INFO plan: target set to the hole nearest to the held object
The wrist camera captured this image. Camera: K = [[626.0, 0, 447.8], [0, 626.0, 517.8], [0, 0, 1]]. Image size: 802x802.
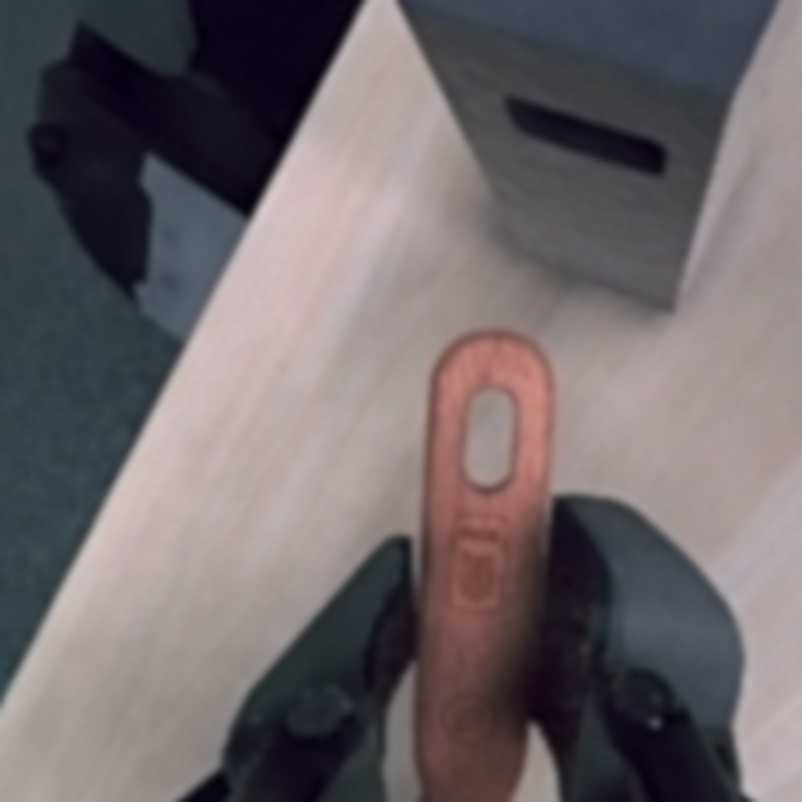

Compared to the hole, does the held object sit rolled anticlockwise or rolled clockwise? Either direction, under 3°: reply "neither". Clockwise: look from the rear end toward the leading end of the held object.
clockwise

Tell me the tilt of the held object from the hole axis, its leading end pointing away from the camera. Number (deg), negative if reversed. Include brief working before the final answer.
If it were straight, the held object would be seen about 84° from end-on
It's seen about 83° from end-on
Its rear end leans 84 - 83 = 1° nearer to the camera, so its leading end points further from the camera
So: 1

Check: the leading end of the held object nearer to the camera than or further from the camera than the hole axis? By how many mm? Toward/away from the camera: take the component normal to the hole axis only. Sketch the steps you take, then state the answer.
Leading end at [496, 331], hole at [585, 138]
Gap along the axis ≈ 31.1 mm
Pushed straight in, it lands at [564, 169]
Its miss has a component of 36.3 px further from the camera
Scale that way ≈ 2.39 px/mm
Offset = 36.3 / 2.39 = 15.2 mm
So: further, 15.2 mm
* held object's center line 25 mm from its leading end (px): [487, 460]
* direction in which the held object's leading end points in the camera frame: [0.06, -0.98, -0.17]
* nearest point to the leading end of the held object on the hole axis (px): [505, 324]
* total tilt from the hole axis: 20°
